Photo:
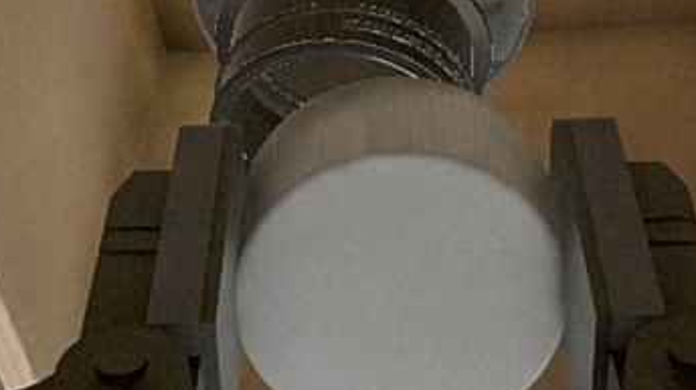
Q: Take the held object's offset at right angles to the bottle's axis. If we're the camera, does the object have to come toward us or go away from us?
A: away from us
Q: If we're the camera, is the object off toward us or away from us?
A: toward us
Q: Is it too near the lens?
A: Yes
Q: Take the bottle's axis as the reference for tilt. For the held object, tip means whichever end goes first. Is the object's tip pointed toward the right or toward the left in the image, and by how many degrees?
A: Toward the left, 4°
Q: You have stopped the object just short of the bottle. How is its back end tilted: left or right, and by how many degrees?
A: Right, 4°
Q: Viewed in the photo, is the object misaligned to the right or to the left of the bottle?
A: Right
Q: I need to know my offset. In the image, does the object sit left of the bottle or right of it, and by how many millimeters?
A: Right of it, 7.8 mm
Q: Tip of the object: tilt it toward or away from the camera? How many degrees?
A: Toward, 18°
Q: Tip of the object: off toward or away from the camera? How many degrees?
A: Away, 18°
